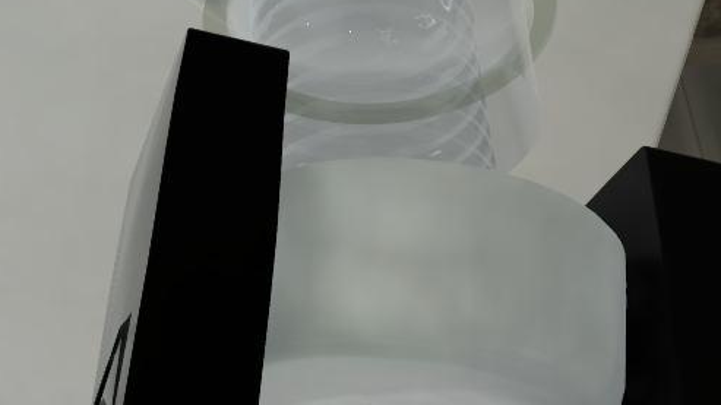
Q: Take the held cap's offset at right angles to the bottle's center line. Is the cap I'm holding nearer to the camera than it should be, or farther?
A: It's farther than it should be.
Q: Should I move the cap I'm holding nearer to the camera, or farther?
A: I should move it nearer.
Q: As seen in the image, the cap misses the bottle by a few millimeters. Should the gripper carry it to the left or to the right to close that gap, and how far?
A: To the left, 1.3 mm
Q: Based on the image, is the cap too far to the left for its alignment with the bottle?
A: No
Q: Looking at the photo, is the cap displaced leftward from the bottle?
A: No
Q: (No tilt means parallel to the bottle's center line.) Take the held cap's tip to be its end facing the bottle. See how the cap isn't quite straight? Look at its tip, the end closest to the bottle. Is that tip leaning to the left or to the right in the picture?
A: Right
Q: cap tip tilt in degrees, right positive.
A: 8
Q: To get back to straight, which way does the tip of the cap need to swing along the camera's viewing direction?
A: Away from the camera
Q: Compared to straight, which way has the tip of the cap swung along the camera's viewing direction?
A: Toward the camera
